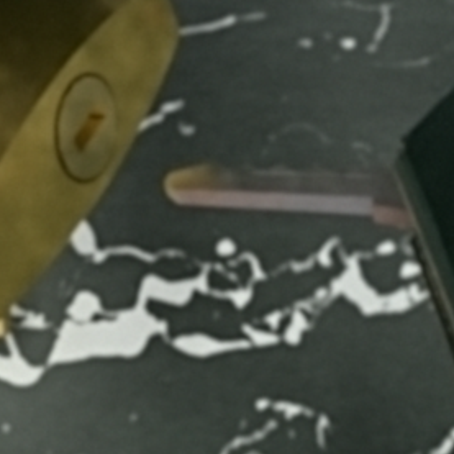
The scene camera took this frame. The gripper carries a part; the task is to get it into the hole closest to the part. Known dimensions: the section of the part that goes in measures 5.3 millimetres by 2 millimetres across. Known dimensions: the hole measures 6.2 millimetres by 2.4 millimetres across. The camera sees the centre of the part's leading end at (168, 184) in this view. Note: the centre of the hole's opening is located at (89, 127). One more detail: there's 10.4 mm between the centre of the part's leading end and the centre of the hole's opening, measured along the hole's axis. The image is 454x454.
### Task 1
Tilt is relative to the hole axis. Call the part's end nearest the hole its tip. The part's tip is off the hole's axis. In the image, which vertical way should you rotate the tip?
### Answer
Up
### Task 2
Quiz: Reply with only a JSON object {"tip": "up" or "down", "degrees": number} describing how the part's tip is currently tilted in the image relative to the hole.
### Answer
{"tip": "down", "degrees": 3}
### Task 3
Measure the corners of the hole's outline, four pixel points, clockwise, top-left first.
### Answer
(98, 100), (105, 116), (80, 156), (72, 139)
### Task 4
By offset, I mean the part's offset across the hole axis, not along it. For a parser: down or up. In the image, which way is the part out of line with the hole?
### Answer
down
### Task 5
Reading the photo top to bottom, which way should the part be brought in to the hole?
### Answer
Toward the top
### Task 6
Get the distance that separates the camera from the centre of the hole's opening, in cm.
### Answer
8.8 cm
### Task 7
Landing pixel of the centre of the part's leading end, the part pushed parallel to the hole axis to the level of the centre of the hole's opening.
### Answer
(81, 176)
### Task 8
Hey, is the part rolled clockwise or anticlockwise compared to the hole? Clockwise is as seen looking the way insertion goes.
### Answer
Clockwise
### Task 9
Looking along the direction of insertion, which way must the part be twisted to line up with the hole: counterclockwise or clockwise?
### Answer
counterclockwise
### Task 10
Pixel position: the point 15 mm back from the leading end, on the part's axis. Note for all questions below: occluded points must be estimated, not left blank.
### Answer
(315, 190)
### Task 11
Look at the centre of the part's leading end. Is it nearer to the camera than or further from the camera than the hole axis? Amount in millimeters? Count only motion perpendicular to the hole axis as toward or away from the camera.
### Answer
Nearer, 1 mm
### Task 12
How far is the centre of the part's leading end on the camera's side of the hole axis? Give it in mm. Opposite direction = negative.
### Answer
1
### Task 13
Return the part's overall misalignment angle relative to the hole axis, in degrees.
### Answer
3°
